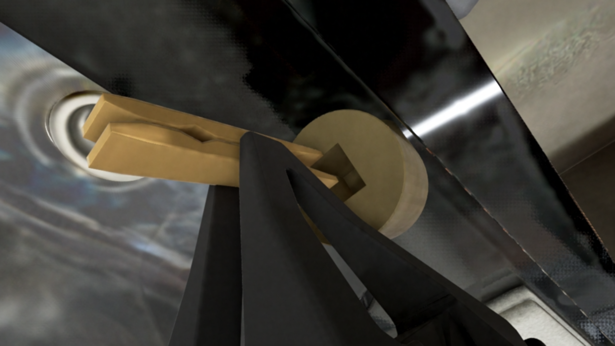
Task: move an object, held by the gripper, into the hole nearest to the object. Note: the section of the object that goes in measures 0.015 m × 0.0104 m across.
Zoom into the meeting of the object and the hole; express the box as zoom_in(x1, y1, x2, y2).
zoom_in(240, 140, 380, 280)
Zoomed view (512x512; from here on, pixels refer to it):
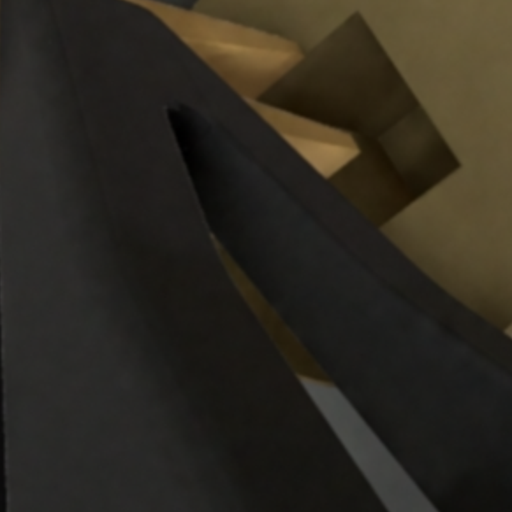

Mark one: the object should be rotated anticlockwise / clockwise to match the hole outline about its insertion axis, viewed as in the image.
anticlockwise

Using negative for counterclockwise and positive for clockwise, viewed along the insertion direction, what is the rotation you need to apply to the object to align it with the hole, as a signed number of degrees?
-2°

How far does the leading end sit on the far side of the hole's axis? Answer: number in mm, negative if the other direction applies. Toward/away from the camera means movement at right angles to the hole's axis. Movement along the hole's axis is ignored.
6.3

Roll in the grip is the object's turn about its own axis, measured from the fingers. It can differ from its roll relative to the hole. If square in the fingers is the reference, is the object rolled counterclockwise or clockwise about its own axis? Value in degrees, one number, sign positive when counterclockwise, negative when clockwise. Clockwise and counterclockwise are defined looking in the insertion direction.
-1

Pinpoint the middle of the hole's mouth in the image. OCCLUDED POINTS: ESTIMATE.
(349, 132)

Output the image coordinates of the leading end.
(292, 123)

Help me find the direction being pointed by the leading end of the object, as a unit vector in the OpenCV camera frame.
[0.57, 0.11, 0.81]

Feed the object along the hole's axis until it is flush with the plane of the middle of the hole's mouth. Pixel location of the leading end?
(298, 125)
